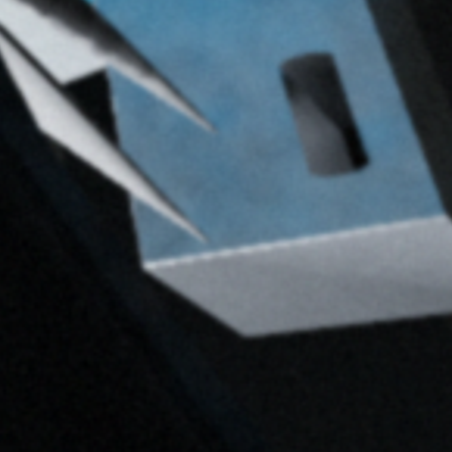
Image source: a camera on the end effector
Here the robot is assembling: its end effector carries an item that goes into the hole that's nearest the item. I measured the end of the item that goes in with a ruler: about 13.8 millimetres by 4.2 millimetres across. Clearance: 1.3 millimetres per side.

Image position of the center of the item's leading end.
[213, 185]
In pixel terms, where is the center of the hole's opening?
[321, 112]
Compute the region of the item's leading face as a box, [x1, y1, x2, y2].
[206, 130, 220, 244]
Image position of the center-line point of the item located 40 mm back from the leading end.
[49, 55]
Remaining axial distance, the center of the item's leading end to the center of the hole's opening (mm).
12 mm
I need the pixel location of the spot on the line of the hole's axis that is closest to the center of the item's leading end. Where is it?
[284, 75]
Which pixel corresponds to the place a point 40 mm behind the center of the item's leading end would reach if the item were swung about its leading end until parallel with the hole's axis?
[48, 52]
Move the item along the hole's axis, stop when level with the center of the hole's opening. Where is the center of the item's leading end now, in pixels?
[253, 218]
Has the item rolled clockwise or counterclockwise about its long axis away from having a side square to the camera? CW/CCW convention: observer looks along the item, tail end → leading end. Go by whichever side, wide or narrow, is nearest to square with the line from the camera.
counterclockwise
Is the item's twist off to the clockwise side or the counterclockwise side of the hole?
clockwise
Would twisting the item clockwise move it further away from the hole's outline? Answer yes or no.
Yes
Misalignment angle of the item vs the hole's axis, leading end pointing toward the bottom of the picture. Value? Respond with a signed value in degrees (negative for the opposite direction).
0
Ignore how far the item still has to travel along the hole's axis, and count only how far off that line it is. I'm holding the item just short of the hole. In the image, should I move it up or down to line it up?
up
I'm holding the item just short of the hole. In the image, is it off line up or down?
down
